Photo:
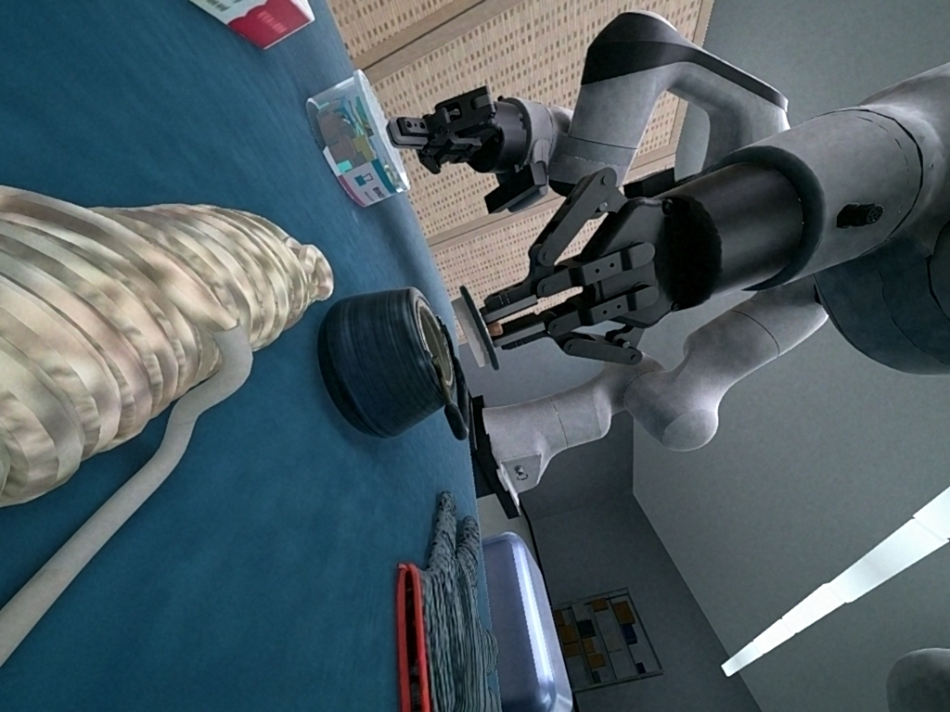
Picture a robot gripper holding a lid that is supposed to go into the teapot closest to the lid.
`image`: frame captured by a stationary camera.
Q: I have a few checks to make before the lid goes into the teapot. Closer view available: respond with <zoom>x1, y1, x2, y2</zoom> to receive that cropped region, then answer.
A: <zoom>380, 270, 520, 410</zoom>
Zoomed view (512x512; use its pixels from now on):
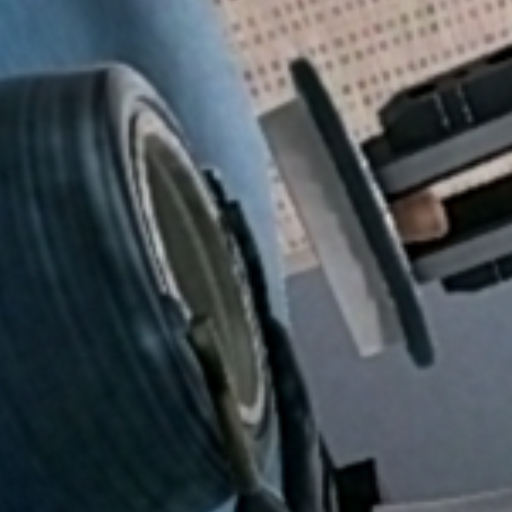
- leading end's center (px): (308, 238)
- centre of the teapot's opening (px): (206, 267)
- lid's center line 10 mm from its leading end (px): (357, 217)
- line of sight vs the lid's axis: 90 degrees
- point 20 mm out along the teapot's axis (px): (309, 231)
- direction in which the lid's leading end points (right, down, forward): [-0.92, 0.40, 0.00]
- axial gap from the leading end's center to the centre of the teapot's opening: 19.0 mm
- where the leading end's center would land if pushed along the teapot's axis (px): (212, 271)
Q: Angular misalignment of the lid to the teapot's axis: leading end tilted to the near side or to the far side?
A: near side
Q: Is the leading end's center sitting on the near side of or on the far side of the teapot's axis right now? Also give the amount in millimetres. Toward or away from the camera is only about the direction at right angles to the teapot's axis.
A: Hard to tell from this view: somewhere between 4.0 mm to the near side and 9.0 mm to the far side. A closer look or another angle would help.
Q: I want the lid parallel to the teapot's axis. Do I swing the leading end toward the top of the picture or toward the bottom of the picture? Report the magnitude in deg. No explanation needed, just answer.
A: 4 degrees up
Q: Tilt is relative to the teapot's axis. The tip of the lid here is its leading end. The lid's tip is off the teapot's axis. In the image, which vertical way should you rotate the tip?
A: Up
